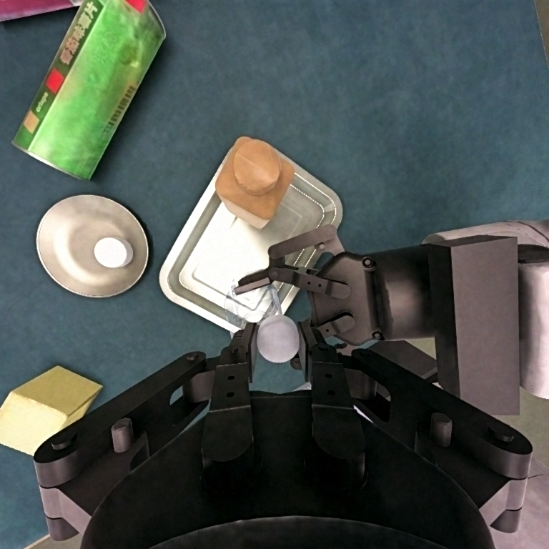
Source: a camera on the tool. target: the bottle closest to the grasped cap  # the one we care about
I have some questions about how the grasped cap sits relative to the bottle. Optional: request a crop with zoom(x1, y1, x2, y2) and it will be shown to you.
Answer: zoom(190, 240, 320, 370)
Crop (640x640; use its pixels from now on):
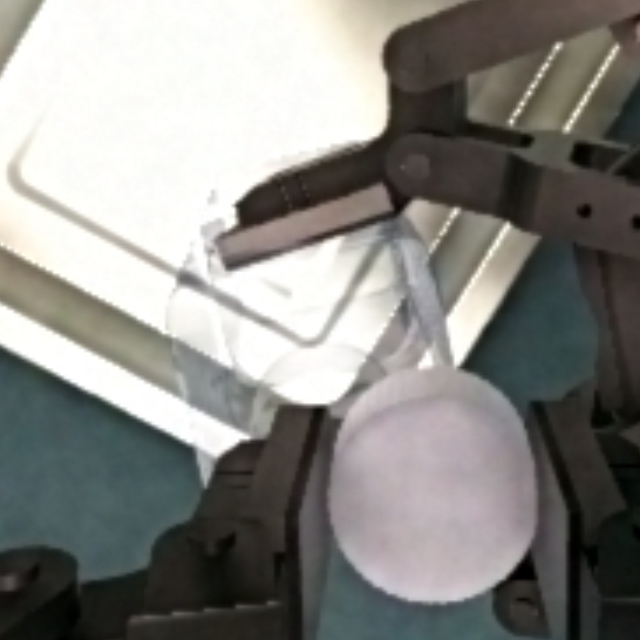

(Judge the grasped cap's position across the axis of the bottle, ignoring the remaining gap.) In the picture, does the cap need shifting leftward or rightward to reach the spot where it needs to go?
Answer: It needs shifting leftward.

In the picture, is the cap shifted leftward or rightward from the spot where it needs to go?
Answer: It's shifted rightward.

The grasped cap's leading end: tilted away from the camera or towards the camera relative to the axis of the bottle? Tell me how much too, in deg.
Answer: Away, 4 deg

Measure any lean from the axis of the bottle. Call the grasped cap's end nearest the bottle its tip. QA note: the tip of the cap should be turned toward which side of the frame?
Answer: Left

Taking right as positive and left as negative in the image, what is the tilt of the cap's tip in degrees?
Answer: 6°

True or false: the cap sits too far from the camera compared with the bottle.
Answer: True

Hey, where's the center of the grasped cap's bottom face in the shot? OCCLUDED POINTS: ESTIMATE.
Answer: [432, 462]

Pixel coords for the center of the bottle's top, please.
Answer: [324, 405]

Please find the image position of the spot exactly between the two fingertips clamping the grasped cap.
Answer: [430, 486]

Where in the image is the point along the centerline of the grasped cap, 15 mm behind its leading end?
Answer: [434, 502]

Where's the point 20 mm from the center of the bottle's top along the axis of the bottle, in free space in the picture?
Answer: [329, 453]

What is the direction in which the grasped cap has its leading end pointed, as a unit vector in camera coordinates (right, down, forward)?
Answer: [0.00, -0.09, 1.00]

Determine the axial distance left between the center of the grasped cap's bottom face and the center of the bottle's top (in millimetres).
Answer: 23.1 mm

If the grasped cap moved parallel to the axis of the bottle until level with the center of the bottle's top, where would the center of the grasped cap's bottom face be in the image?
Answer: [414, 406]

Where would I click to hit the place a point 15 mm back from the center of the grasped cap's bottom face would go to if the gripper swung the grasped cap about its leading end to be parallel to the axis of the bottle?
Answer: [447, 507]

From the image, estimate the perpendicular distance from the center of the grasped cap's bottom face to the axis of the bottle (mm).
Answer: 15.1 mm
